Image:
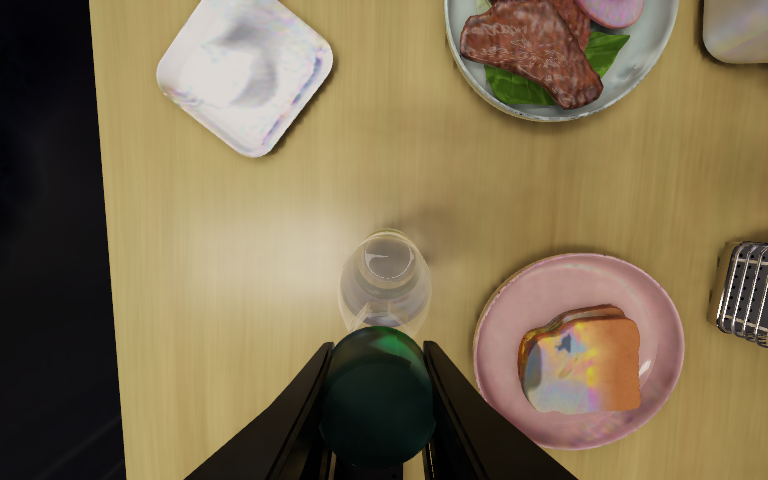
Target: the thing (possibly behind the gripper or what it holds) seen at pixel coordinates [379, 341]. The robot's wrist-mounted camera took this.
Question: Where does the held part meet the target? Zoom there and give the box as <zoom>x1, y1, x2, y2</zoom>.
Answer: <zoom>290, 250, 500, 460</zoom>
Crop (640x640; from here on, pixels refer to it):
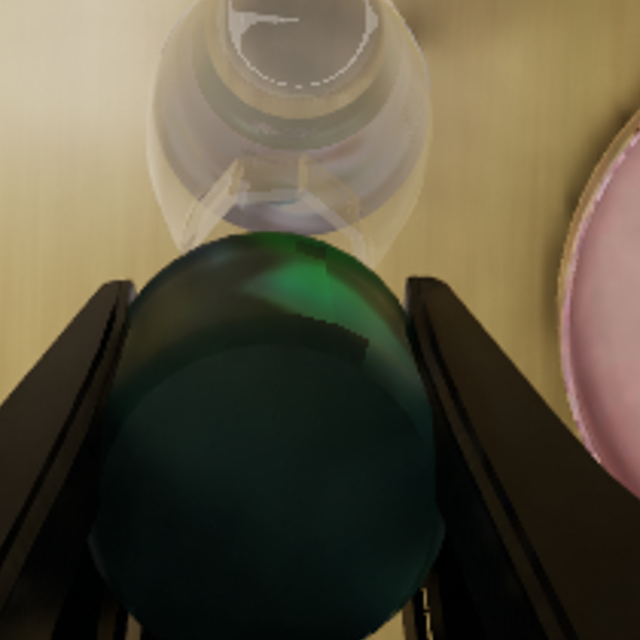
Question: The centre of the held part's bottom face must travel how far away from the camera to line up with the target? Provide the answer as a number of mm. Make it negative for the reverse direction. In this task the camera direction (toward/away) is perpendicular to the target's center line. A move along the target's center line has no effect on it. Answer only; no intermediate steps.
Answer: 0.1
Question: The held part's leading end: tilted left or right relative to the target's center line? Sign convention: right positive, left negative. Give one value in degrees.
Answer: -4
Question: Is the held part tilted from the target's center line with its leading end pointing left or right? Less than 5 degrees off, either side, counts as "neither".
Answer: neither
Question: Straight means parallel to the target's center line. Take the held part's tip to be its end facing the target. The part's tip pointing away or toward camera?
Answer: away
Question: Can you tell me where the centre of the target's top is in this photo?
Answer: (274, 279)
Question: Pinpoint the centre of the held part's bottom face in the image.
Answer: (265, 387)
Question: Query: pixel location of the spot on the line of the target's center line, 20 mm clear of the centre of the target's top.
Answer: (266, 362)
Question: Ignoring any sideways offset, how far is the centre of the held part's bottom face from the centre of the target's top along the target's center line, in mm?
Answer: 24.7 mm
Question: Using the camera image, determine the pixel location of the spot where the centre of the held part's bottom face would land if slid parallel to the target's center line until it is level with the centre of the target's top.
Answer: (275, 279)
